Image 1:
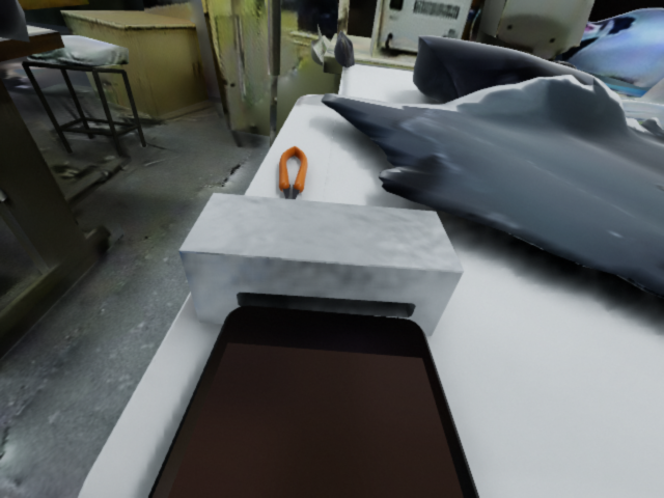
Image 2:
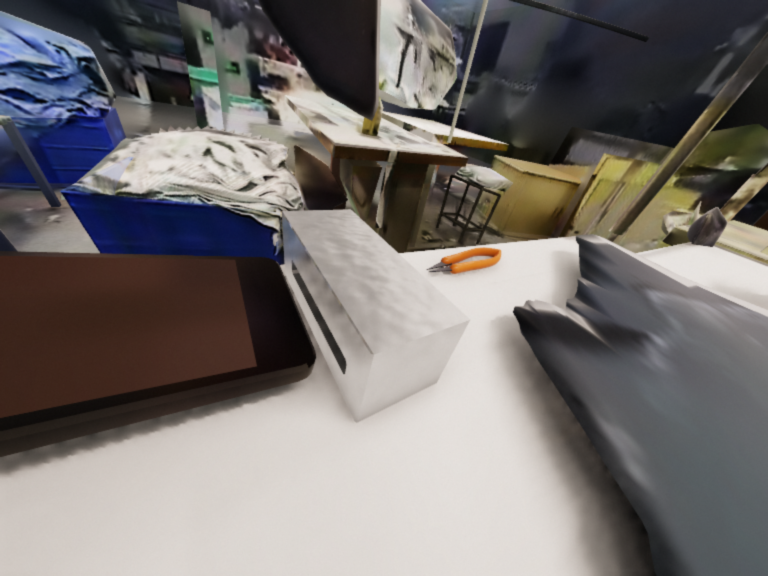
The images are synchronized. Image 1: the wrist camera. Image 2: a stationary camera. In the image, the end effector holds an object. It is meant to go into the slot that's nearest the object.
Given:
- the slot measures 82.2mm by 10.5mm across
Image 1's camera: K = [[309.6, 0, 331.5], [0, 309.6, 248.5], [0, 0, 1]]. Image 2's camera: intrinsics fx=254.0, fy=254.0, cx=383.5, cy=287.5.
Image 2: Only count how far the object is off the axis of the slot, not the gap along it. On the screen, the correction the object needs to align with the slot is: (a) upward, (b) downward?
(b) downward
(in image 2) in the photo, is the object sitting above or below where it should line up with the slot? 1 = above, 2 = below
1
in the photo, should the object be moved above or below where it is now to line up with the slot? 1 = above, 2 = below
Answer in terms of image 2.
2
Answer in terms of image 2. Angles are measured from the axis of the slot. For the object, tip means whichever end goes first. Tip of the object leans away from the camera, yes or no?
Yes
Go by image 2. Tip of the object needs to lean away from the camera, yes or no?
No
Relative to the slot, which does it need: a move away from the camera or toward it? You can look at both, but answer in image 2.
away
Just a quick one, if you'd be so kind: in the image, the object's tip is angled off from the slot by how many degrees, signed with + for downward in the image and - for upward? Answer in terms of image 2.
+7°
